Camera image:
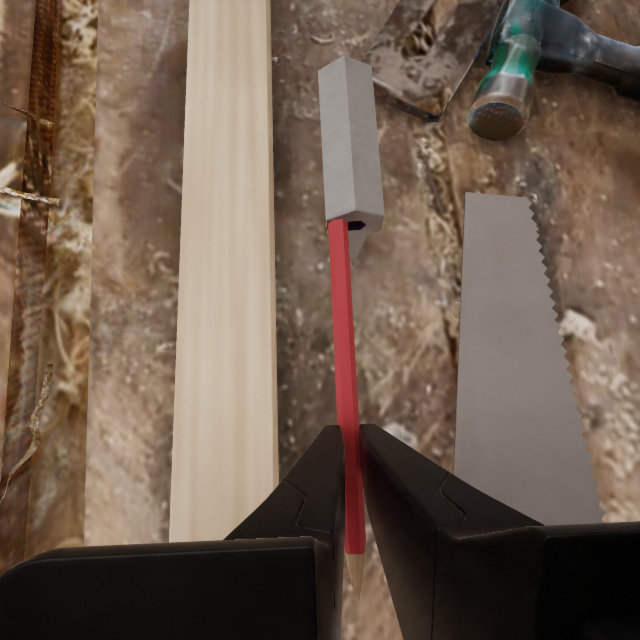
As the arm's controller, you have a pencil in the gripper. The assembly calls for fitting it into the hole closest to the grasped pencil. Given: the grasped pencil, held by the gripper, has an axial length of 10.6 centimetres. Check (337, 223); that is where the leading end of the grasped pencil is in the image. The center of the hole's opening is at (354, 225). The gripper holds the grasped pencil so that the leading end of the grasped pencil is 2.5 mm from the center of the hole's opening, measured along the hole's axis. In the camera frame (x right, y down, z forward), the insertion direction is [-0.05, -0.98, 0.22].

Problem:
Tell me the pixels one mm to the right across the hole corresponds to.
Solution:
3.0
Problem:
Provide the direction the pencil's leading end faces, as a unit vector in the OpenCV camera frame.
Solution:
[-0.04, -0.97, 0.23]
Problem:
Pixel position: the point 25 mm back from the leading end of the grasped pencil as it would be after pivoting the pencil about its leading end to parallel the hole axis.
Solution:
(342, 301)
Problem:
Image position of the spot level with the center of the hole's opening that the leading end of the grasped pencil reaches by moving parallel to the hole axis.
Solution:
(337, 216)
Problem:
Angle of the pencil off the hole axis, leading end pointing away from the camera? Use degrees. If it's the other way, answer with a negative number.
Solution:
+1
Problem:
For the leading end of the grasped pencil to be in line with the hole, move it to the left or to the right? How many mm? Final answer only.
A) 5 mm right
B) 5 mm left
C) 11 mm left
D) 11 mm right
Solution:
A
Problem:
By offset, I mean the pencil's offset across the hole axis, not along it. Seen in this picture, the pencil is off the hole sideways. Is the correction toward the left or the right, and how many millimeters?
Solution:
Toward the right, 5 mm
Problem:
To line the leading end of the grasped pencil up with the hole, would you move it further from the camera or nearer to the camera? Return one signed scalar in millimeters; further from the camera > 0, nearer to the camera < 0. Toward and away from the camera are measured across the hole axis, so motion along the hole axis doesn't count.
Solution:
+8
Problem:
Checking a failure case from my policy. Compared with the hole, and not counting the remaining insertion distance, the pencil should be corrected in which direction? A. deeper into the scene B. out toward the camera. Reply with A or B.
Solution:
A
